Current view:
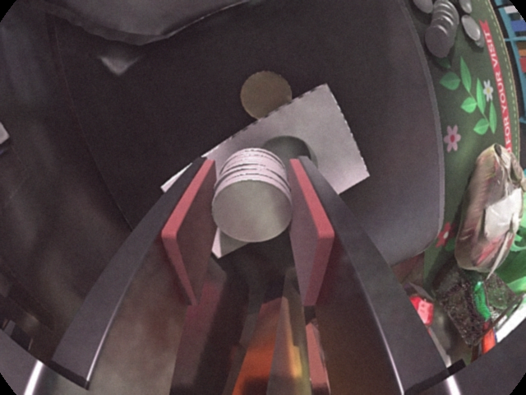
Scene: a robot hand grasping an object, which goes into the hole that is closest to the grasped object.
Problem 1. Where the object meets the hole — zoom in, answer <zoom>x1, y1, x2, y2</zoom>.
<zoom>160, 90, 350, 280</zoom>
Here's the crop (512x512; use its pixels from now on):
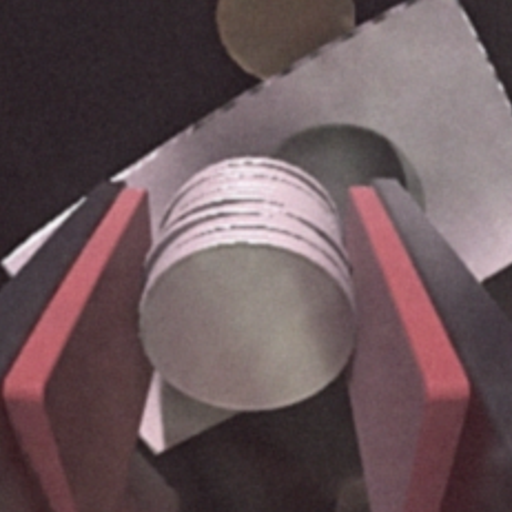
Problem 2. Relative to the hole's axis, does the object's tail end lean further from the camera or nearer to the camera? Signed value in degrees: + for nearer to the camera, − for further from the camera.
-12
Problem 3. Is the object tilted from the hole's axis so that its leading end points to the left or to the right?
right
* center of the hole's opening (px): (337, 212)
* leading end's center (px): (250, 239)
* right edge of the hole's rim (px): (425, 197)
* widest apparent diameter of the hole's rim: 180 px
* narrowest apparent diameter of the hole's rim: 170 px
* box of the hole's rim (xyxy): [246, 123, 425, 294]
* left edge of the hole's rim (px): (247, 228)
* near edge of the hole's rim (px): (322, 122)
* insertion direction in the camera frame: [-0.02, -0.38, 0.92]
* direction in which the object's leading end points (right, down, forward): [-0.01, -0.58, 0.82]
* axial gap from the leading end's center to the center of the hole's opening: 7 mm
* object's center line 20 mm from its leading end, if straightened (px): (246, 293)
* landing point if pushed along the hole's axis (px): (251, 225)
